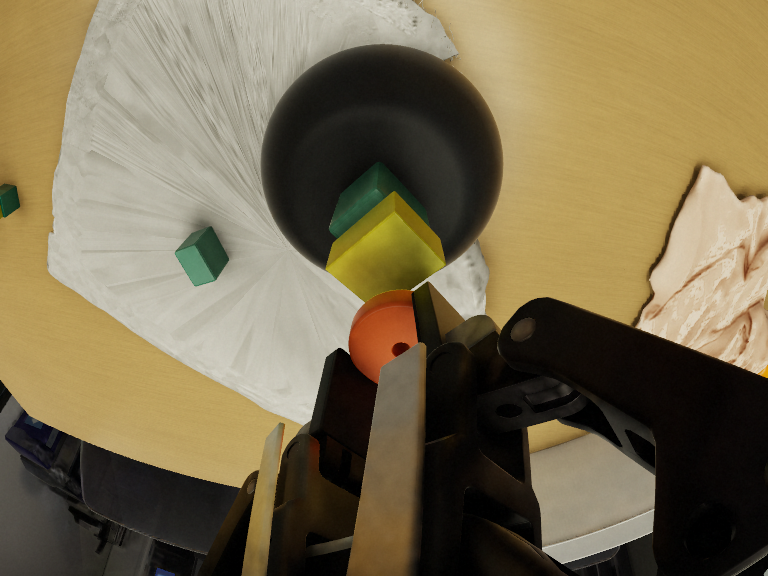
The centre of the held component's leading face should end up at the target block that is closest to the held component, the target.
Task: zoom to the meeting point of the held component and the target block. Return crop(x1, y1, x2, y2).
crop(270, 170, 530, 430)
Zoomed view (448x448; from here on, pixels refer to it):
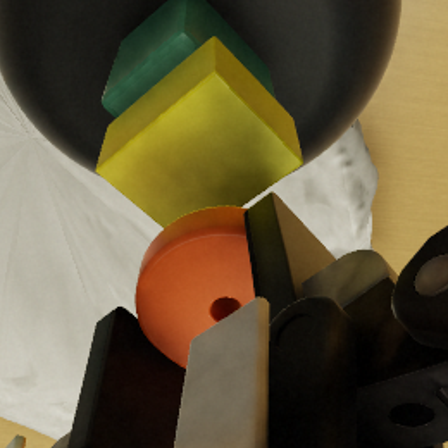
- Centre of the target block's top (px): (198, 167)
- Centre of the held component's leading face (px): (225, 280)
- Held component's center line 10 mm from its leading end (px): (226, 308)
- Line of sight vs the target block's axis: 33 degrees
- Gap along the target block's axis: 17.4 mm
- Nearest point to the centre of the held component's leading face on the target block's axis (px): (196, 217)

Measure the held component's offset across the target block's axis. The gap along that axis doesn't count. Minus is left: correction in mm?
-5.7 mm

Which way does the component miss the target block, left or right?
right

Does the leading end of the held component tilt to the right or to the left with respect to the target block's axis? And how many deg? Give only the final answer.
0 degrees

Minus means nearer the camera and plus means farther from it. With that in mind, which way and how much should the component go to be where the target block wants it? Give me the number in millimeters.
-16.8 mm

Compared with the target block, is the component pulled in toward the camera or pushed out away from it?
Pushed out

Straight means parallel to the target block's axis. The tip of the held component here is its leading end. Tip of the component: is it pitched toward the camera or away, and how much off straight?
Away, 10°

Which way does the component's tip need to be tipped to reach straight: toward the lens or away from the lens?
Toward the lens, by 10°.
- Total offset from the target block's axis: 17.7 mm
